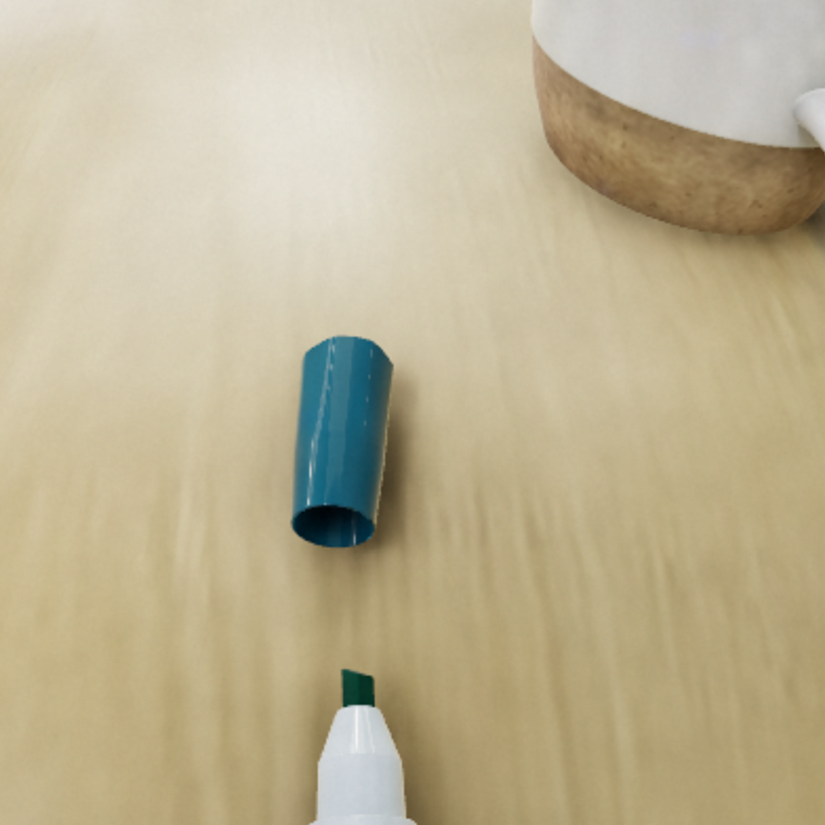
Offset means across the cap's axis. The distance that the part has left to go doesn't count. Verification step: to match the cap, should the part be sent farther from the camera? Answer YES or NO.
YES
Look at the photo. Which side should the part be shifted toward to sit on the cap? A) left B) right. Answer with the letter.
A
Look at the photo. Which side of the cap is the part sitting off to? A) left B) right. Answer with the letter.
B
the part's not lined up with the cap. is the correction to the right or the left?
to the left
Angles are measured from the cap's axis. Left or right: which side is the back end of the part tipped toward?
Right
